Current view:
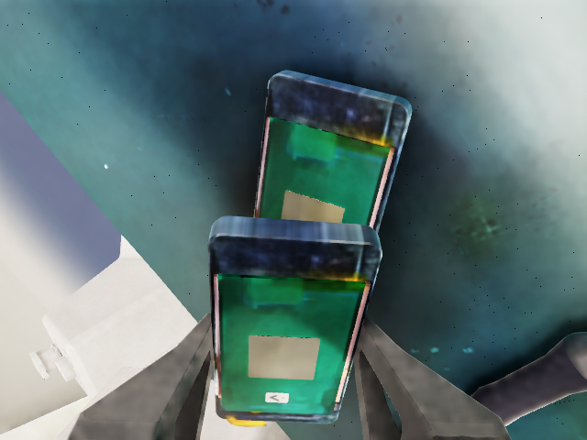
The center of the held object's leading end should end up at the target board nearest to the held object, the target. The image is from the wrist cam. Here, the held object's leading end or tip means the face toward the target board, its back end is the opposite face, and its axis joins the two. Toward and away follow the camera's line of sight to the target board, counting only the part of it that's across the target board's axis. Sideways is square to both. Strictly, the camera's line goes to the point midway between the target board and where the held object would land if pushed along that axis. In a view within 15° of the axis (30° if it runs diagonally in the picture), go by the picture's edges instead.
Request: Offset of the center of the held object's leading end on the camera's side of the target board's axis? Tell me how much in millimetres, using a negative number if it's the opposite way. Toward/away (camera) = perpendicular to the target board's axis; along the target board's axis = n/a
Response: -26.7
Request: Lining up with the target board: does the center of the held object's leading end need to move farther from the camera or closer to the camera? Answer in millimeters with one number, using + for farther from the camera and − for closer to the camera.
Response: -26.7
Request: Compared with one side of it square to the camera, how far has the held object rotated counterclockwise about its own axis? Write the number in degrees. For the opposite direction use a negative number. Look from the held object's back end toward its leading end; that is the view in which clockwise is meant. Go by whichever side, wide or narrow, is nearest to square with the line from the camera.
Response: -3
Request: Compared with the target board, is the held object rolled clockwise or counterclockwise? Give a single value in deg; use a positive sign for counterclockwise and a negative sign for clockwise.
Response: 2
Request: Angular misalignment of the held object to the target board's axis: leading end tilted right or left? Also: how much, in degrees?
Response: 23 deg left
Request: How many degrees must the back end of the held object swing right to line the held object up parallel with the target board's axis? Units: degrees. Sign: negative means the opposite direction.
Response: -23
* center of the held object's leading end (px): [285, 323]
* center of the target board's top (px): [311, 223]
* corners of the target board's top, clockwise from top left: [265, 115], [394, 148], [350, 315], [249, 279]
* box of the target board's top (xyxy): [249, 115, 394, 315]
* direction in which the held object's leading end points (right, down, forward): [0.00, -0.62, 0.79]
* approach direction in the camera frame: [0.36, -0.45, 0.82]
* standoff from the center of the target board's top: 31.8 mm
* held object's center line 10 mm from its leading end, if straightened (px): [275, 340]
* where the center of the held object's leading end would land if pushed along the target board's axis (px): [310, 279]
